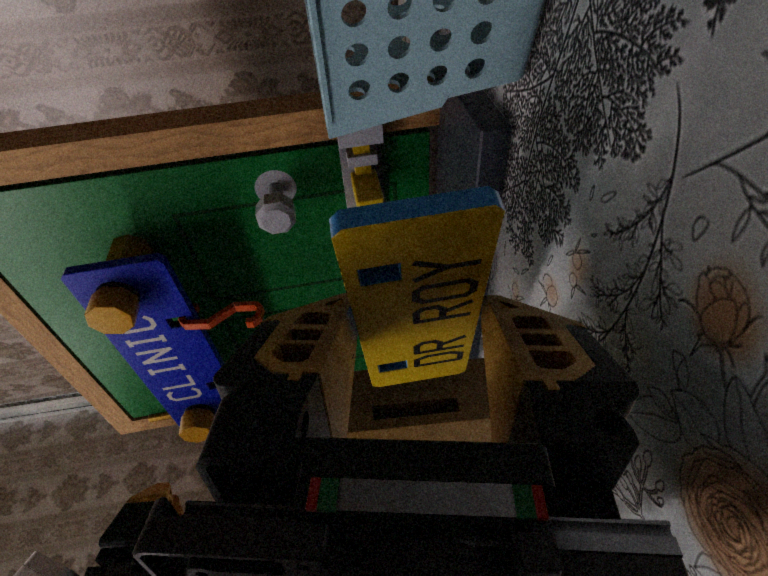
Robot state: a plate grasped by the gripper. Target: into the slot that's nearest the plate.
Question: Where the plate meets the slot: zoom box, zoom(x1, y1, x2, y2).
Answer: zoom(250, 30, 710, 490)
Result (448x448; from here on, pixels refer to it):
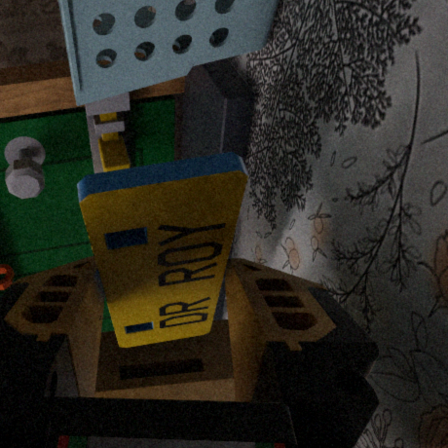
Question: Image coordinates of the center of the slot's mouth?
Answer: (160,368)
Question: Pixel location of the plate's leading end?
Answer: (163,334)
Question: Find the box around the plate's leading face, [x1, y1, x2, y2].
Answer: [120, 321, 206, 348]
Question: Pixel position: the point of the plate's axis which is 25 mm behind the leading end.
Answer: (163,315)
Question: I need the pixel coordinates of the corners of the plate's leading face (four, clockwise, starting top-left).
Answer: (120,335), (203,321), (206,334), (122,348)
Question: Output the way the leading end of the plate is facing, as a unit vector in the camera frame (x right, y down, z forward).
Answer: [0.07, 0.50, 0.86]
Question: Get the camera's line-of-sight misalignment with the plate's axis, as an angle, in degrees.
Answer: 19
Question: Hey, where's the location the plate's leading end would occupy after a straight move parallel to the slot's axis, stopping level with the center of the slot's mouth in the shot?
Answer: (163,365)
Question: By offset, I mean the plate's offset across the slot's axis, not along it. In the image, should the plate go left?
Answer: Yes
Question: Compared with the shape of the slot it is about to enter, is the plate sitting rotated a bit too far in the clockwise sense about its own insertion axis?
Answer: No
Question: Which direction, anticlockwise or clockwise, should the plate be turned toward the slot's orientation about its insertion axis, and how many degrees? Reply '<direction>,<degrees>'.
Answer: clockwise,3
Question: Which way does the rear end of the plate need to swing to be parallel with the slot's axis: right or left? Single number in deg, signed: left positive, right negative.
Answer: 0
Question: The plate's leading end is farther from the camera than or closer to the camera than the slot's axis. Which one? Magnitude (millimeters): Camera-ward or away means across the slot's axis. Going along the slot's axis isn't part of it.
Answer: 2.3 mm farther
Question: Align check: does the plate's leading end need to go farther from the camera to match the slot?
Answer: no
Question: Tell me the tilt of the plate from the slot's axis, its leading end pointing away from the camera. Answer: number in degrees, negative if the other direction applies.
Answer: 12
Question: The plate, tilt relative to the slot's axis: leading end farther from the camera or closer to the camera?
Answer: farther
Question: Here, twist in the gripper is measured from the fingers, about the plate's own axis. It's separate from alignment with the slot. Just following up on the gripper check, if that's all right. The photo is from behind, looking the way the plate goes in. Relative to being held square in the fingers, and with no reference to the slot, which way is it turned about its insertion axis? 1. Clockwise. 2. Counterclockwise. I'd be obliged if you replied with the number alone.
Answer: 2
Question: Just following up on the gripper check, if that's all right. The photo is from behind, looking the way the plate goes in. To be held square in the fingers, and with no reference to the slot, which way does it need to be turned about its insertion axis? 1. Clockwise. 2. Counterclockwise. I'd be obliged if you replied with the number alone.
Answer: 1
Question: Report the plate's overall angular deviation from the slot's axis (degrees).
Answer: 12
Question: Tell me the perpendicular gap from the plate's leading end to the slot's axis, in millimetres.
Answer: 2.7
